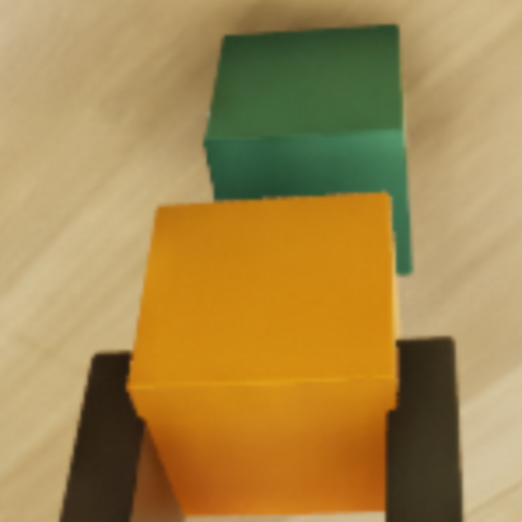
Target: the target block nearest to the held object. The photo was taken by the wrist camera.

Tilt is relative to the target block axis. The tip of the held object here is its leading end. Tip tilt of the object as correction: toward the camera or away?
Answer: As correction, the tip should be tilted 5° away from the camera.
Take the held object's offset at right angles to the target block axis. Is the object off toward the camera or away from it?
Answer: toward
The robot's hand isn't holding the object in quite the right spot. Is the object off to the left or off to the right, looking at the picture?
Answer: It's off to the left.
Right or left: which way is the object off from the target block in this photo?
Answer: It's off to the left.
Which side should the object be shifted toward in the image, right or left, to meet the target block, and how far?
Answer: Right, 2.9 mm
